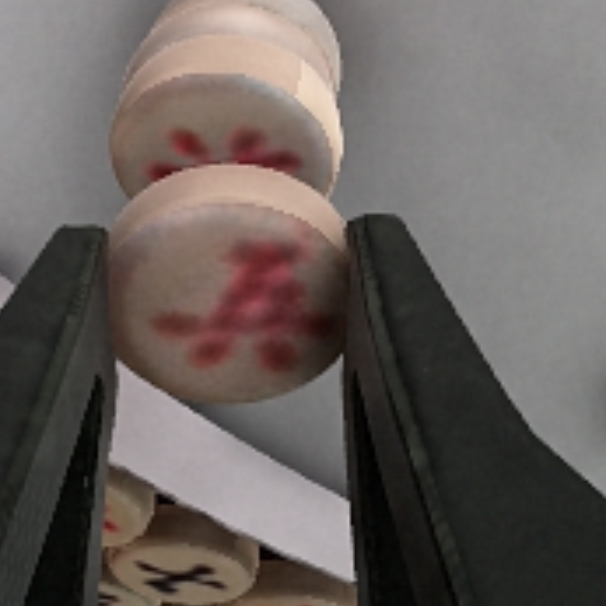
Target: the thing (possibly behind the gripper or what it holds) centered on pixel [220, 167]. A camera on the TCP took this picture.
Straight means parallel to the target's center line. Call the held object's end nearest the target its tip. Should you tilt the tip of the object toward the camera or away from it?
toward

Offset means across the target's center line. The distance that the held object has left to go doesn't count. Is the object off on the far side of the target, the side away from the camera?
Yes

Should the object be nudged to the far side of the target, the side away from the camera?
No

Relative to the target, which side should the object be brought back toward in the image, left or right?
Left

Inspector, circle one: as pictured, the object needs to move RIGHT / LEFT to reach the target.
Left

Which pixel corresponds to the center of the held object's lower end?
x=229, y=264

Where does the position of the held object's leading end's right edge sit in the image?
x=351, y=278

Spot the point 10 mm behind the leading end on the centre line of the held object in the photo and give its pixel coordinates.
x=227, y=313

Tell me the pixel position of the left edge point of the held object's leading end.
x=105, y=244

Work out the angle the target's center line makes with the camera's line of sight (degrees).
36

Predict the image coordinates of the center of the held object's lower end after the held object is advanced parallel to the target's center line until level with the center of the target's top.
x=240, y=206
